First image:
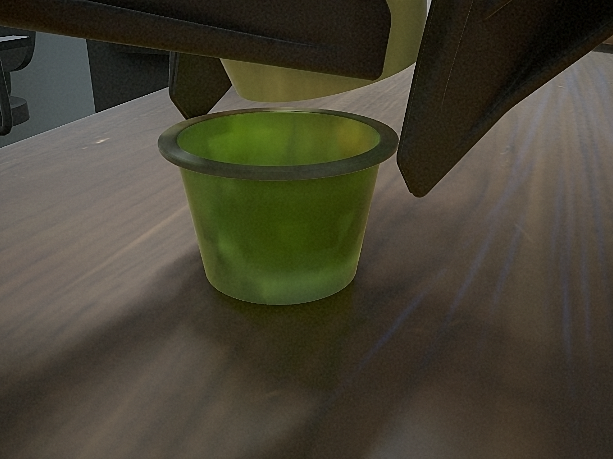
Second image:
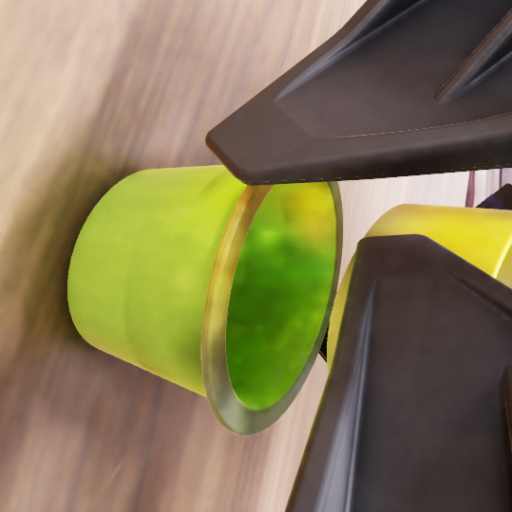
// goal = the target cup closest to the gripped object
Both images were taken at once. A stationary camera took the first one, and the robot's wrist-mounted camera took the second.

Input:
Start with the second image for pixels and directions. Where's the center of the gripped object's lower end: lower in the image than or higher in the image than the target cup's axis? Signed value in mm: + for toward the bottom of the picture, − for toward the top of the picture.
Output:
0.2
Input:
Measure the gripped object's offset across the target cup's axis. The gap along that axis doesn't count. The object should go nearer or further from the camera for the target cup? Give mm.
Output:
Nearer, 12.2 mm.
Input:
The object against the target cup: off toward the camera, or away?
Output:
away
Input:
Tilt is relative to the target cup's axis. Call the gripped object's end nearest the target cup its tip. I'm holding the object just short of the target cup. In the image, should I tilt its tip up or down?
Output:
Down
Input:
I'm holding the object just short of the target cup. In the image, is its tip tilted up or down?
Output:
Up
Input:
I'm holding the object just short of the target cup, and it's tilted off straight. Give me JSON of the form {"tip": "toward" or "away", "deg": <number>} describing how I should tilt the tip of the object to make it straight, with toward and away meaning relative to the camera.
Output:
{"tip": "toward", "deg": 10.8}
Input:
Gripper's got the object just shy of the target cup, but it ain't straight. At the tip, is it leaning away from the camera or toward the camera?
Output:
Away
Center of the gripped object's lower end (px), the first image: (328,67)
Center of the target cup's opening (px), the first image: (279,133)
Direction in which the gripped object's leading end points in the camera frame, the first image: [0.22, 0.86, 0.47]
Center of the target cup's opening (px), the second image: (293,282)
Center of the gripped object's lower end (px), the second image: (384,298)
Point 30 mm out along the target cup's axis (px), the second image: (438,306)
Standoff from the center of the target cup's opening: 16.3 mm
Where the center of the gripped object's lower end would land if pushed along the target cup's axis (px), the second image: (314,286)
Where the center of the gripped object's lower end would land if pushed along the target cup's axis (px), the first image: (327,138)
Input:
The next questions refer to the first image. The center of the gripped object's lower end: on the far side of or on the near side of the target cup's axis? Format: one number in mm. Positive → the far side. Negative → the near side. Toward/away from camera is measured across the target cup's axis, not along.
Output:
-4.2
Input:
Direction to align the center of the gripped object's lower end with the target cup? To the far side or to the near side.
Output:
Far side
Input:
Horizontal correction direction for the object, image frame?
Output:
left
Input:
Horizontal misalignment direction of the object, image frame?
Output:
right
